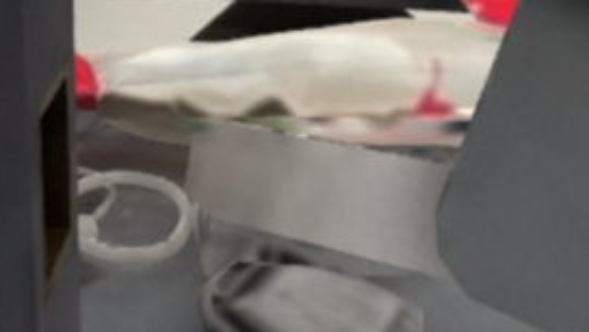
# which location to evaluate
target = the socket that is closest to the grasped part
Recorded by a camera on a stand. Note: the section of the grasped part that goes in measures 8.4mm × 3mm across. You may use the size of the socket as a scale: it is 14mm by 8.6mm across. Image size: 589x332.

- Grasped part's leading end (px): (193, 162)
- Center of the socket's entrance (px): (56, 178)
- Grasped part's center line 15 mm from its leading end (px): (362, 200)
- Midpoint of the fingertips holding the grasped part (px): (582, 280)
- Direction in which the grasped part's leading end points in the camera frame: [-0.88, -0.20, 0.43]
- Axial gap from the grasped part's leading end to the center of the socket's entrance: 10.1 mm
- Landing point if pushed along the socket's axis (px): (76, 153)
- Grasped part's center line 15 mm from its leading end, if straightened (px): (371, 176)

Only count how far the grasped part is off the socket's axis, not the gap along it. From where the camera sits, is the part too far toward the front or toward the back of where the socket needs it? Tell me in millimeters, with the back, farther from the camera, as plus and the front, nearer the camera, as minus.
+6.9 mm

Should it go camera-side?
Yes.

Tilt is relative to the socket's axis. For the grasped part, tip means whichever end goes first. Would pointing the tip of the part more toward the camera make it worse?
No

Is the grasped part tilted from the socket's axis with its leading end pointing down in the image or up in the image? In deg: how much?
Up, 8°

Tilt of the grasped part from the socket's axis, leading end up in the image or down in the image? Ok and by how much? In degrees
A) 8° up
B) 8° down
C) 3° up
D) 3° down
A

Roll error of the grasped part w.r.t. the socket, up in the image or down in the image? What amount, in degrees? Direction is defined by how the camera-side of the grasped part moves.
Up, 21°

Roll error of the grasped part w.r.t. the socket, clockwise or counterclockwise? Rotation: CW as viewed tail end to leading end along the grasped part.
Clockwise

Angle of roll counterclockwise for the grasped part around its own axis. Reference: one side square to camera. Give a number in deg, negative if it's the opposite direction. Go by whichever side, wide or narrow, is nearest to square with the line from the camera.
8
